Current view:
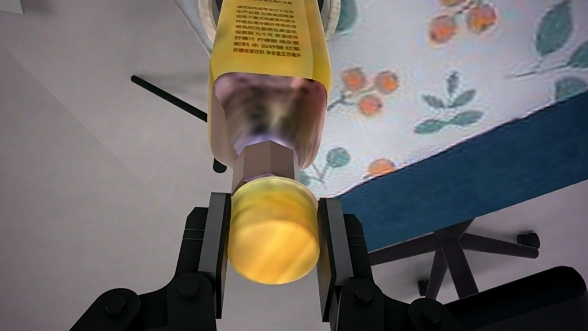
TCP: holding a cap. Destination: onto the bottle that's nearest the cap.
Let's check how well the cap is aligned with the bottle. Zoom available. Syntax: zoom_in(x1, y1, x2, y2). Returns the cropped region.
zoom_in(200, 130, 360, 290)
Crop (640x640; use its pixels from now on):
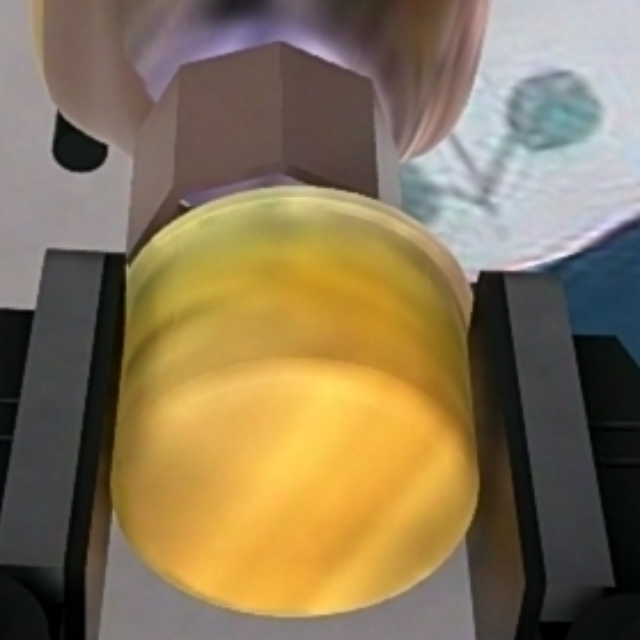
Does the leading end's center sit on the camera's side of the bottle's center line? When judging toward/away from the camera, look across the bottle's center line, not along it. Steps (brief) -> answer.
Leading end at [296, 322], bottle at [267, 268]
Gap along the axis ≈ 9.2 mm
Pushed straight on, it lands at [295, 253]
Its miss has a component of 14.8 px towards the camera
Scale that way ≈ 7.79 px/mm
Offset = 14.8 / 7.79 = 1.9 mm
Answer: Yes
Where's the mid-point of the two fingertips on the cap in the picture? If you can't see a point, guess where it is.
[298, 384]
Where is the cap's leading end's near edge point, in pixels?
[297, 183]
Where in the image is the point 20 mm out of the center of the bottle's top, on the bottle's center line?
[265, 424]
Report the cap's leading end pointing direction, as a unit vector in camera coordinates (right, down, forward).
[-0.03, -0.62, 0.79]
